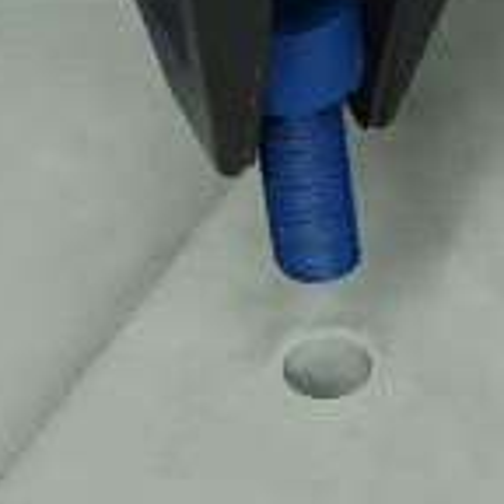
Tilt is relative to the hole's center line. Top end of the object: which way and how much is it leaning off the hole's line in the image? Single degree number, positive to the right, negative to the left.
-3°
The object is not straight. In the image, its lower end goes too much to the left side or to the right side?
right
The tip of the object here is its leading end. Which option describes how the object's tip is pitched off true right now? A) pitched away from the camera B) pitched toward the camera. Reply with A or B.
B
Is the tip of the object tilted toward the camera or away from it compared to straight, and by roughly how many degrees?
Toward the camera, 4°
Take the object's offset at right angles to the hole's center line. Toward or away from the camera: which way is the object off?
Toward the camera
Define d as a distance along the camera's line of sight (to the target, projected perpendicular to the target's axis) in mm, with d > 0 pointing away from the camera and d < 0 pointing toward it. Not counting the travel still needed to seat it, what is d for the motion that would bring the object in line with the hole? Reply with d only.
4
